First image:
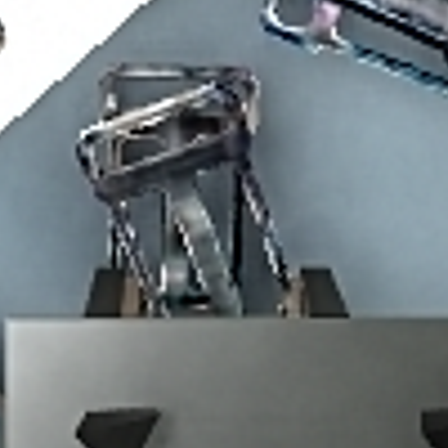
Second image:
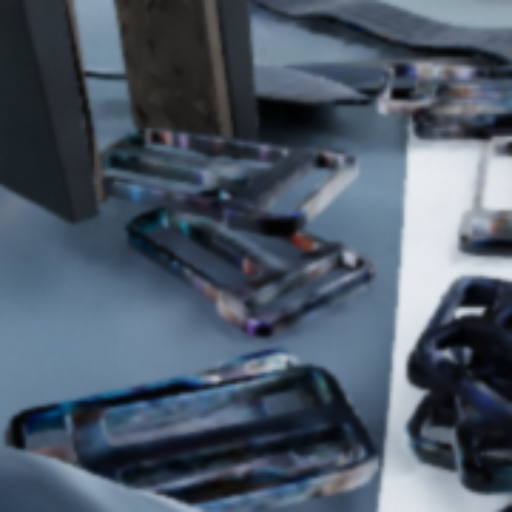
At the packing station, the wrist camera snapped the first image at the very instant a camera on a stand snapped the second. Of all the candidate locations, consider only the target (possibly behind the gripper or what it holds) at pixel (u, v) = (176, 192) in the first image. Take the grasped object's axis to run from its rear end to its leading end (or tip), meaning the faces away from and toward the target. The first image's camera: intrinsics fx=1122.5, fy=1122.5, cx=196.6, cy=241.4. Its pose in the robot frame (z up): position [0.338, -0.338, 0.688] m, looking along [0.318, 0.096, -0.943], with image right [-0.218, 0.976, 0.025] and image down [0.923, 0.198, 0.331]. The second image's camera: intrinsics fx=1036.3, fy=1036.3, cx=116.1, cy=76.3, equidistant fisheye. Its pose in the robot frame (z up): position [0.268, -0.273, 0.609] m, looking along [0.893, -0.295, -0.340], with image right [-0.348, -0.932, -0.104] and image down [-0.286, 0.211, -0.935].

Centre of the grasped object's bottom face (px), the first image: (198, 228)
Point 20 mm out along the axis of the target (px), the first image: (178, 238)
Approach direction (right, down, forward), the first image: [-0.03, -0.33, 0.94]
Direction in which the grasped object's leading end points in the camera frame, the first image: [-0.02, -0.36, 0.93]
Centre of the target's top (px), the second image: (240, 244)
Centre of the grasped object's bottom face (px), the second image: (211, 180)
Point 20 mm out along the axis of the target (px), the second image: (231, 113)
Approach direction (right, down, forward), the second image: [0.10, 0.93, 0.34]
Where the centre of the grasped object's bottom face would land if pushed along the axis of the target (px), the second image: (216, 246)
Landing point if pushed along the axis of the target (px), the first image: (196, 205)

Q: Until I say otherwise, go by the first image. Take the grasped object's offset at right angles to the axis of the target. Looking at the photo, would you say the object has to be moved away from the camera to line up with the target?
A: No

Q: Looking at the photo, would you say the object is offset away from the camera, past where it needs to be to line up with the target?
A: Yes

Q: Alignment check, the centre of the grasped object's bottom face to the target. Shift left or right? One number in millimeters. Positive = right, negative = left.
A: -3

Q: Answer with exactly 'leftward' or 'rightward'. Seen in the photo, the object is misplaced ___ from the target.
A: rightward

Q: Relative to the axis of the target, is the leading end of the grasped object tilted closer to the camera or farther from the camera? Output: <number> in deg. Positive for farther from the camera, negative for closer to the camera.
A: -1.5

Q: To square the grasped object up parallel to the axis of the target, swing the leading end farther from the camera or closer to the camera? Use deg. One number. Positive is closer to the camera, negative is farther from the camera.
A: -1.5

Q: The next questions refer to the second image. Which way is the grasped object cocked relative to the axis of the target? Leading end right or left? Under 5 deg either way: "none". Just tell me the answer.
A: none
